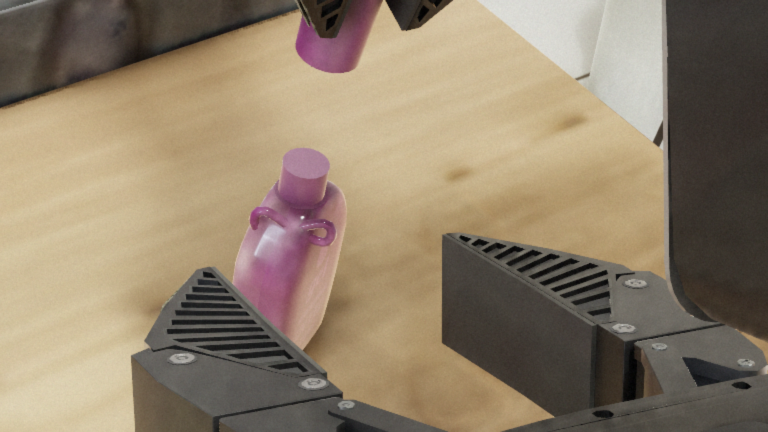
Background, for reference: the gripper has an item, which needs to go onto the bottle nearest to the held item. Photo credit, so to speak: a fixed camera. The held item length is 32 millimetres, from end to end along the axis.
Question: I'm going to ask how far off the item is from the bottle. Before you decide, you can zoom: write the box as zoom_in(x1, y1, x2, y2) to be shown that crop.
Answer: zoom_in(190, 30, 400, 240)
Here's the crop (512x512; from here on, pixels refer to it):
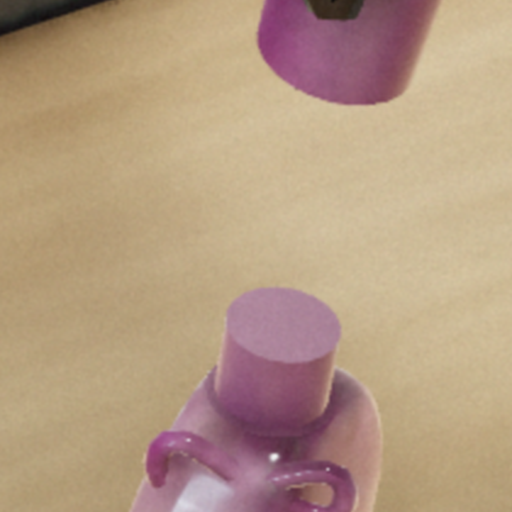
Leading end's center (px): (334, 58)
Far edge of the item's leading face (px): (342, 12)
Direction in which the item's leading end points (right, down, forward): [-0.27, 0.71, 0.65]
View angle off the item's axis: 55 deg
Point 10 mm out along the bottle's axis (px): (297, 245)
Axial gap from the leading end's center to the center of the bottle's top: 31 mm
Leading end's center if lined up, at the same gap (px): (329, 67)
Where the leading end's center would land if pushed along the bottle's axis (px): (288, 315)

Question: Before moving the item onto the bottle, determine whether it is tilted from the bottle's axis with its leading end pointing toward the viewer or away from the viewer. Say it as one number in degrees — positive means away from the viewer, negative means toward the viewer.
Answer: 0

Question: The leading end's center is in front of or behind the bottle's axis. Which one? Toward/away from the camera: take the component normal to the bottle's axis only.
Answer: Behind

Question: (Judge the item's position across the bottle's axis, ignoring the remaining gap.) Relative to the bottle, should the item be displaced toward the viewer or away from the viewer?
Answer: Toward the viewer

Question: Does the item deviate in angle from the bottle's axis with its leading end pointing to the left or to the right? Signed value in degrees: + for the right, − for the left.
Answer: -6
